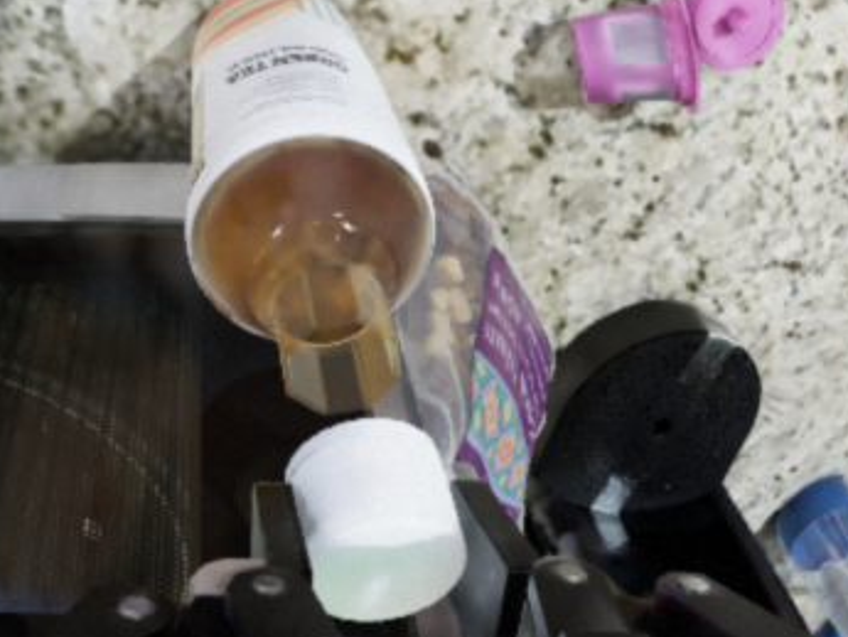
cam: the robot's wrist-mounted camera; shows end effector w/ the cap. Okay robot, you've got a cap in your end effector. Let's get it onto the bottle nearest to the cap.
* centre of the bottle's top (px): (341, 368)
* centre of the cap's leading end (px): (362, 474)
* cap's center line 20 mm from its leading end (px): (375, 558)
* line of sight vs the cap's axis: 49 deg
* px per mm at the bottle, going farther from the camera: 3.8
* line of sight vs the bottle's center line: 38 deg
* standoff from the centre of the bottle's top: 22.8 mm
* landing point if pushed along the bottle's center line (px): (347, 399)
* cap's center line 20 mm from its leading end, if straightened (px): (377, 553)
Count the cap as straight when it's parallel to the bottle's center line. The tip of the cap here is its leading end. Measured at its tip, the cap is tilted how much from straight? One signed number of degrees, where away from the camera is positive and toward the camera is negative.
-3°
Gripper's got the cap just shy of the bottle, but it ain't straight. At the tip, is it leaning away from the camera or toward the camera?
Toward
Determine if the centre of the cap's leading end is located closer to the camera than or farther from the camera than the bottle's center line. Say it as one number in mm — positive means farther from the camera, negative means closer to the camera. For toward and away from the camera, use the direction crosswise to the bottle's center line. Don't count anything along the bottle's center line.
8.4
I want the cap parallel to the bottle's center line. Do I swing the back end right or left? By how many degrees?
right, 1 deg
